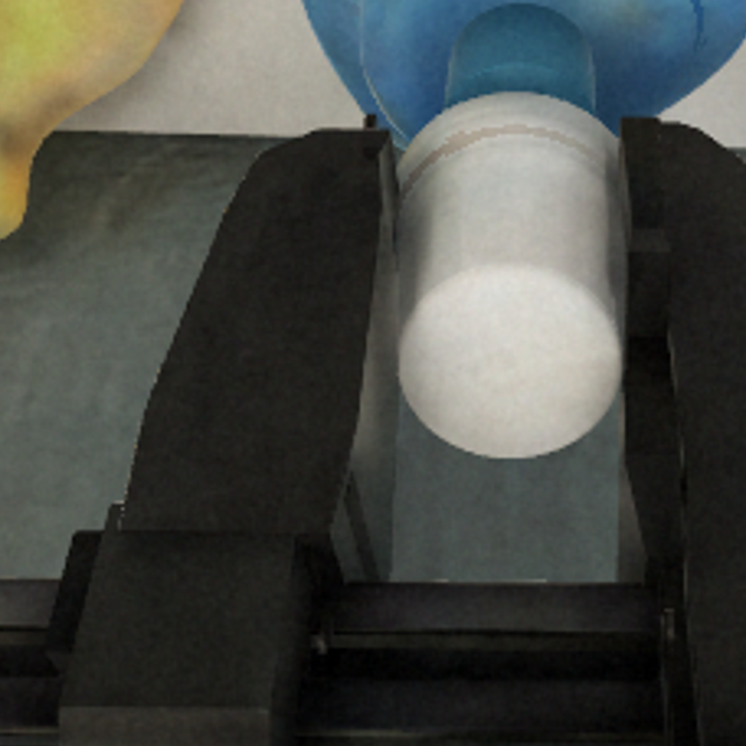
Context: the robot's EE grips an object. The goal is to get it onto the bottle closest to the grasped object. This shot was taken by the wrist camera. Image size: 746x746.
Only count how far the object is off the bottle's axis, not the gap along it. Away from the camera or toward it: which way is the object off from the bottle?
away

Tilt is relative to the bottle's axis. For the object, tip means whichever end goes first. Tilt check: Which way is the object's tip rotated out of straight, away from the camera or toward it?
The tip is rotated 4° away from the camera.

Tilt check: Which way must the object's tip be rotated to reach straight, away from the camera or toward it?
The tip must be rotated 4° toward the camera.
